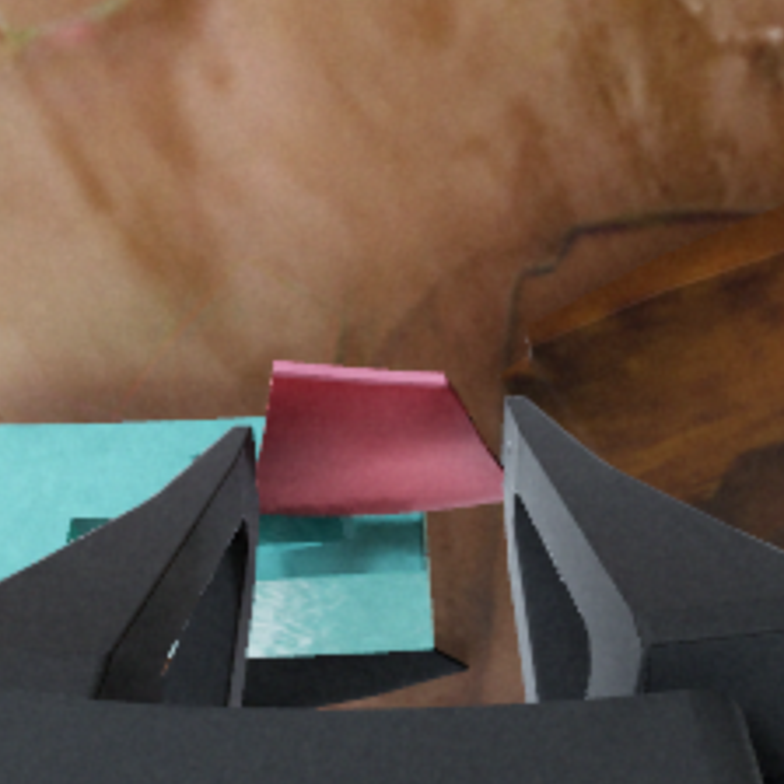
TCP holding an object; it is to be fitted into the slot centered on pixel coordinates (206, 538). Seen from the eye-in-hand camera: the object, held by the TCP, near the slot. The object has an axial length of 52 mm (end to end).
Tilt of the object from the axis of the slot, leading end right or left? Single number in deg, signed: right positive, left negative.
4
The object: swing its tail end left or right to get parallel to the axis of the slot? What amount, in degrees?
4° right
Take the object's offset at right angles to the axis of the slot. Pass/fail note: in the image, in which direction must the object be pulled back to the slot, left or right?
Left
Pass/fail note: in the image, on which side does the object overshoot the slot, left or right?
Right
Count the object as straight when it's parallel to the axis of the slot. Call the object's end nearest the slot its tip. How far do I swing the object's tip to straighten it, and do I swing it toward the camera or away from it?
11°, toward the camera
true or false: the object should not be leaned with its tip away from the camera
true
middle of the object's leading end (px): [384, 509]
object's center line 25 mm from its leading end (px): [368, 451]
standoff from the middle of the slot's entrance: 4.4 mm
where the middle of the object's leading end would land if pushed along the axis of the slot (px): [386, 522]
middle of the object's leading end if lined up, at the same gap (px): [200, 524]
